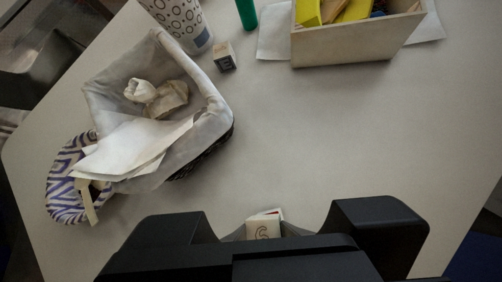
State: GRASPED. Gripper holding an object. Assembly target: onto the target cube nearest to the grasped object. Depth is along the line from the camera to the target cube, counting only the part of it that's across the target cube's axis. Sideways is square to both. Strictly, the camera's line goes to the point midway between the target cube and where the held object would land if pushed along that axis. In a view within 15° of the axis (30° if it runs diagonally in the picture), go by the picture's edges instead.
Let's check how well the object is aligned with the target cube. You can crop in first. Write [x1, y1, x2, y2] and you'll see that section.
[230, 180, 330, 280]
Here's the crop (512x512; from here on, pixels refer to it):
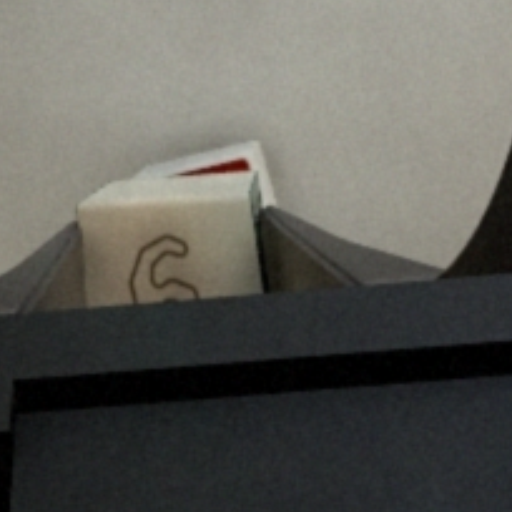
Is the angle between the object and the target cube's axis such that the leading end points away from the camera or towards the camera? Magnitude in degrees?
Away, 3°
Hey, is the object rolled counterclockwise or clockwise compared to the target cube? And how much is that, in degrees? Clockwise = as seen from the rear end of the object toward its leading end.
Clockwise, 8°
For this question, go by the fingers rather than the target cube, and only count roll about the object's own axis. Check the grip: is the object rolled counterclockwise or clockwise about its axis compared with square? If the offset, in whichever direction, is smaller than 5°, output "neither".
neither
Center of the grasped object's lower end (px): (193, 256)
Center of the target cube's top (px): (198, 249)
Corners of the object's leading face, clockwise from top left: (111, 180), (258, 168), (282, 339), (126, 346)
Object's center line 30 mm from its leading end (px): (172, 297)
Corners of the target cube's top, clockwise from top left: (113, 188), (247, 156), (291, 315), (148, 344)
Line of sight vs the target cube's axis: 15°
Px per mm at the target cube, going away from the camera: 5.0
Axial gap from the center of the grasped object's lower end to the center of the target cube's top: 8.0 mm
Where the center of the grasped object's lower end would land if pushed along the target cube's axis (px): (199, 246)
